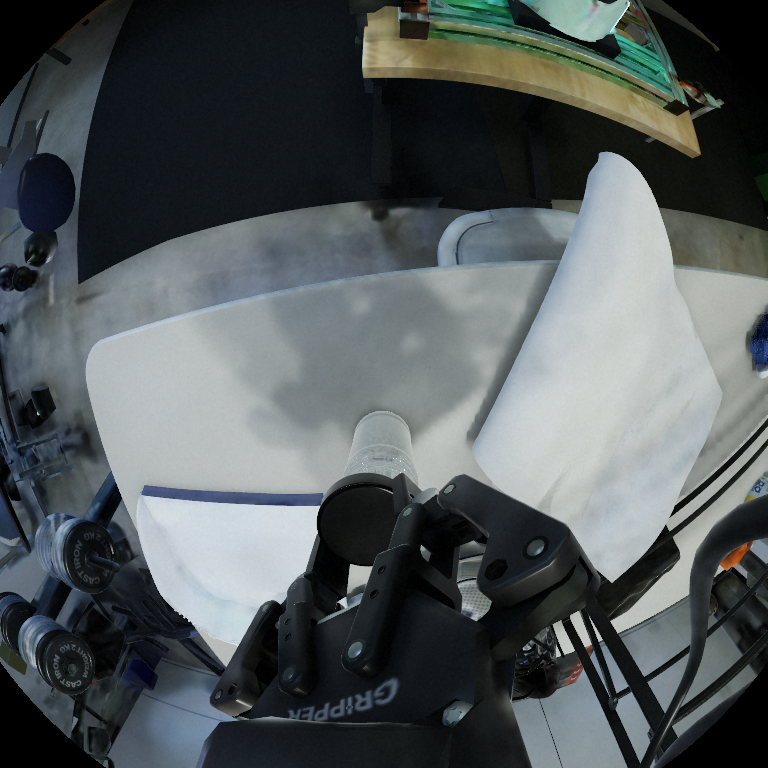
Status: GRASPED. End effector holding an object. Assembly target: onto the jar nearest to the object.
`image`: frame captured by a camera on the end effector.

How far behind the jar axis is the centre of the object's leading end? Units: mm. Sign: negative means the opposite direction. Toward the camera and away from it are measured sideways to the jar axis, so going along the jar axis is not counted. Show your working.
Leading end at [367, 515], jar at [379, 498]
Gap along the axis ≈ 21.4 mm
Pushed straight on, it lands at [369, 494]
Its miss has a component of 3.0 px toward the viewer
Scale that way ≈ 1.44 px/mm
Offset = 3.0 / 1.44 = 2.1 mm
Final answer: -2.1
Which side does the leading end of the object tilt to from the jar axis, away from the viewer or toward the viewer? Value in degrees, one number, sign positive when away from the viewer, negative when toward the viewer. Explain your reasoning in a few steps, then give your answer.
If it were straight, the object would be seen about 35° from end-on
It's seen about 30° from end-on
Its rear end leans 35 - 30 = 5° toward the viewer, so its leading end points away from the viewer
Final answer: 5
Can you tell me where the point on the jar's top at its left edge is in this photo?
[342, 495]
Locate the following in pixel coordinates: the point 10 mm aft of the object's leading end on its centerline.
[367, 525]
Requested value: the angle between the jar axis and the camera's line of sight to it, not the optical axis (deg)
32 deg
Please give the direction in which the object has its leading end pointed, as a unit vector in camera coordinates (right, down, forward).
[-0.02, -0.11, 0.99]
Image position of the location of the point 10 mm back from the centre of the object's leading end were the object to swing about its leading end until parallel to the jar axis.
[366, 527]
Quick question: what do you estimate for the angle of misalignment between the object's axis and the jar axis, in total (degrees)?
6 deg
